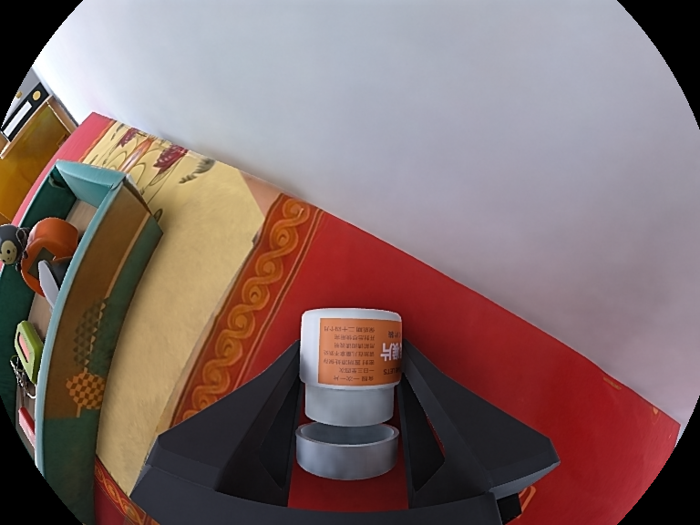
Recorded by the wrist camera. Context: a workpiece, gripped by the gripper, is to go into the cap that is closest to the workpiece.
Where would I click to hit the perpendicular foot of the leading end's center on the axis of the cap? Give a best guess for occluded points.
(347, 413)
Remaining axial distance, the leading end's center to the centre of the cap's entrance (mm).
8.0 mm
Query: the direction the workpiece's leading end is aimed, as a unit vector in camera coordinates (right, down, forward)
[-0.03, 0.95, -0.30]
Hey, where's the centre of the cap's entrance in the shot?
(347, 431)
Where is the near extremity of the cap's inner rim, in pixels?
(347, 444)
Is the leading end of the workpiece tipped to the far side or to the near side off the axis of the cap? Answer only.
Far side
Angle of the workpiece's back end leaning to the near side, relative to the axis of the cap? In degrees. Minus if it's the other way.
4.4
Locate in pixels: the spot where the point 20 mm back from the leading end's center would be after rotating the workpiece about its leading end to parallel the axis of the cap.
(349, 366)
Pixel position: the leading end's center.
(349, 413)
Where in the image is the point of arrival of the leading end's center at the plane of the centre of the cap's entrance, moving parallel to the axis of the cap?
(348, 430)
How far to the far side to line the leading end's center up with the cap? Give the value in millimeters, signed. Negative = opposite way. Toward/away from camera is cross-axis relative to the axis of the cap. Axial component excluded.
-0.5
